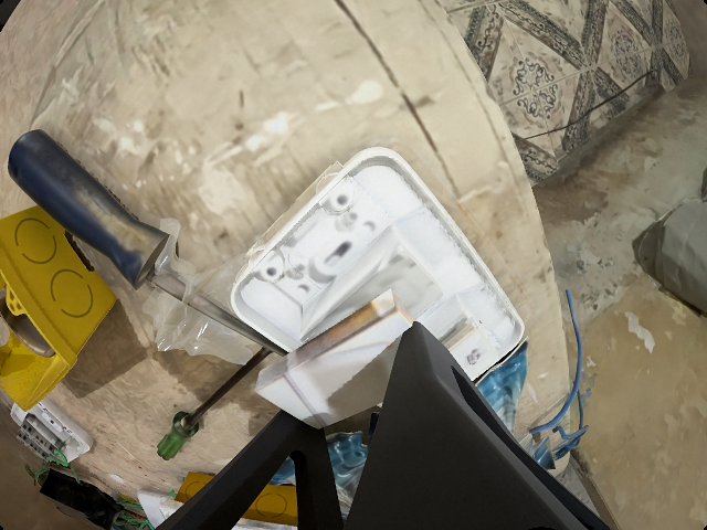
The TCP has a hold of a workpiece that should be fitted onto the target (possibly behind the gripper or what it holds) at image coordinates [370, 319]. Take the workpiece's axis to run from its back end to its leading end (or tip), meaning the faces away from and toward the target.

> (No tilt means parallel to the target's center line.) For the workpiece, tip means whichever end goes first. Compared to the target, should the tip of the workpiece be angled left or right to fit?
Left.
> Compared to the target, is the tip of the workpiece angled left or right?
Right.
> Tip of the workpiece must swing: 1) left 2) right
1
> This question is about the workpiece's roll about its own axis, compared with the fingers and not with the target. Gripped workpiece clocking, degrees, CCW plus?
-6°
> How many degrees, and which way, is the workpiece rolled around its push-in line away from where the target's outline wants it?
6° clockwise.
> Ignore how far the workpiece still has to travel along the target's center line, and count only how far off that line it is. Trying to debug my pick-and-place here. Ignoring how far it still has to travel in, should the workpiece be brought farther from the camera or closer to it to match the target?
Closer
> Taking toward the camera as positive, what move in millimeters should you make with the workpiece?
0.9 mm
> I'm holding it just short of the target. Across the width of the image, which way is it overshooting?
To the left.
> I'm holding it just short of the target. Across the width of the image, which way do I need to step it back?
To the right.
